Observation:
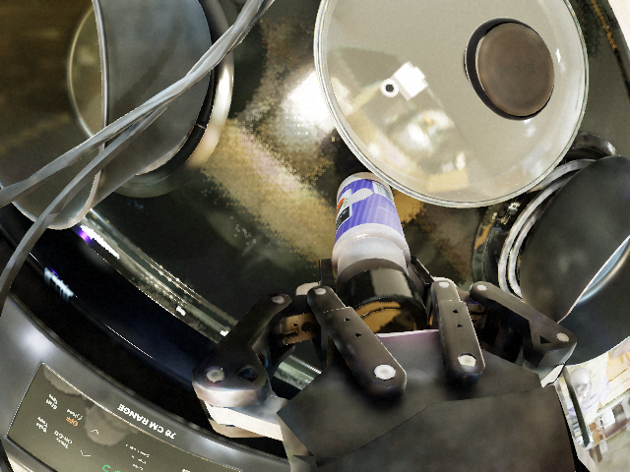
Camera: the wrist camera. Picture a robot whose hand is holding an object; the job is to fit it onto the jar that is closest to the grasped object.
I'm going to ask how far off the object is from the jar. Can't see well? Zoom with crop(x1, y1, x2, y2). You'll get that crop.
crop(300, 240, 420, 360)
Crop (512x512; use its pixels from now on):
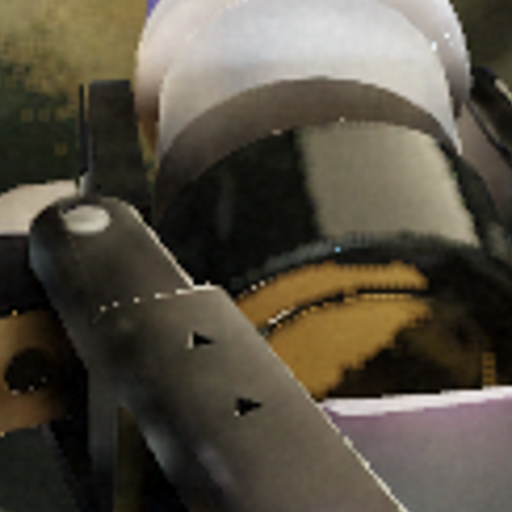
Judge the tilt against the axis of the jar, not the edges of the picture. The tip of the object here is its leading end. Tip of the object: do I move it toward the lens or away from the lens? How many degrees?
Toward the lens, 5°
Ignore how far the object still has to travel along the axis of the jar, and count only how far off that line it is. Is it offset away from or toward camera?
Away
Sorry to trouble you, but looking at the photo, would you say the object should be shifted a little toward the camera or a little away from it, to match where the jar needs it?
toward
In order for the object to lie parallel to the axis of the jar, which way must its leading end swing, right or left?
right
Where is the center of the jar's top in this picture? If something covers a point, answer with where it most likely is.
(310, 202)
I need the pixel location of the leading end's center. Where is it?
(324, 268)
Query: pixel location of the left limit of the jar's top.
(152, 214)
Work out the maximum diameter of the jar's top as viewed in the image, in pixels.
313 px
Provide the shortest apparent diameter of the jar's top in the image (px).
225 px
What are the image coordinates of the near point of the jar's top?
(300, 78)
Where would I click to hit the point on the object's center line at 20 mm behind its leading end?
(354, 389)
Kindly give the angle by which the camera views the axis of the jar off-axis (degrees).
45°
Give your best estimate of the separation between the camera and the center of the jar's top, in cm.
14.6 cm
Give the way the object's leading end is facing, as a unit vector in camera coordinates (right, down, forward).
[0.00, -0.47, 0.88]
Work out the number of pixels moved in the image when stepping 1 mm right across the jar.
8.3
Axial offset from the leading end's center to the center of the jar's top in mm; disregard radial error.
5 mm
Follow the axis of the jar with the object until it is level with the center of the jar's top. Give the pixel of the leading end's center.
(322, 238)
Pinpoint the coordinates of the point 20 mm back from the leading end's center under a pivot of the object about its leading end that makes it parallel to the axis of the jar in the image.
(332, 401)
